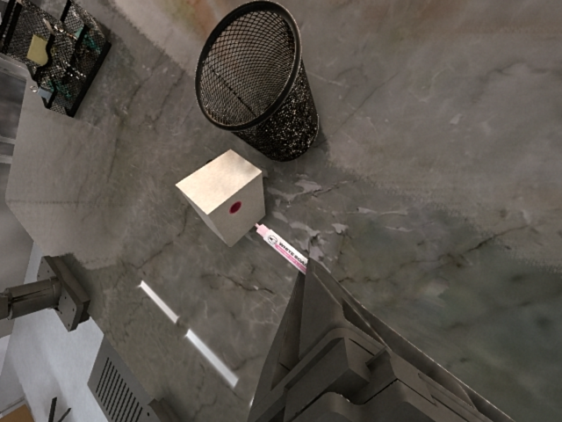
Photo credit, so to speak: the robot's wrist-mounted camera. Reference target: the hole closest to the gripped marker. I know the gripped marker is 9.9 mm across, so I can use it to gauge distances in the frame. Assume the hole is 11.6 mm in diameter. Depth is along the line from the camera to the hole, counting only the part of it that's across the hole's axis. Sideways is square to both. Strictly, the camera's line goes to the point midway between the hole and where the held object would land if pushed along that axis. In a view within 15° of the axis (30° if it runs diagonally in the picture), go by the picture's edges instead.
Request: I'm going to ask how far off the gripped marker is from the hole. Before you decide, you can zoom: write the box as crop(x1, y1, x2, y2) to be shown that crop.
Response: crop(200, 180, 300, 280)
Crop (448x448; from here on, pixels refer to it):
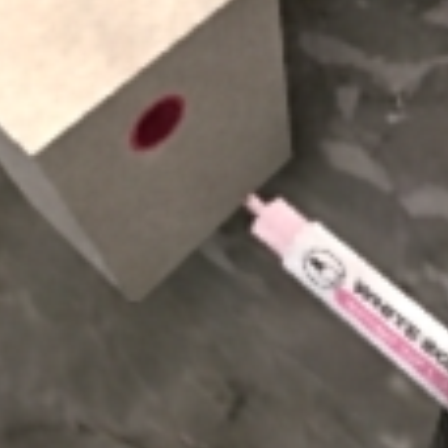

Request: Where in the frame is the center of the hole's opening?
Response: [158, 123]

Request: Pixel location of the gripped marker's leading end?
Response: [244, 196]

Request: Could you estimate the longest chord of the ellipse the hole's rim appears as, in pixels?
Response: 58

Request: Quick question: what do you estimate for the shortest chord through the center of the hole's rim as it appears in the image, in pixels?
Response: 29

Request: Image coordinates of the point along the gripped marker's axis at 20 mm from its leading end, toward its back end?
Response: [322, 262]

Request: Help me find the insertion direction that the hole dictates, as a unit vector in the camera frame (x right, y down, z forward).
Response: [-0.76, -0.58, 0.31]

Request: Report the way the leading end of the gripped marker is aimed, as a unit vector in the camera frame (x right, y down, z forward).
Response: [-0.76, -0.58, 0.29]

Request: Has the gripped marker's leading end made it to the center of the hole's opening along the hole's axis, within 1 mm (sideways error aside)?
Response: no

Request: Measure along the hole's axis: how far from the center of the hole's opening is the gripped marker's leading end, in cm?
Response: 2.52 cm

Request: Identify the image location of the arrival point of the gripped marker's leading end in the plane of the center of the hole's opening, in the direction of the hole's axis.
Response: [155, 120]

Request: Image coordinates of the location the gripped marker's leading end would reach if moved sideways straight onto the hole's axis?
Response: [246, 199]

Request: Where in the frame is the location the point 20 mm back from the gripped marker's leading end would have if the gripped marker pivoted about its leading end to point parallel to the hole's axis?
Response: [322, 262]
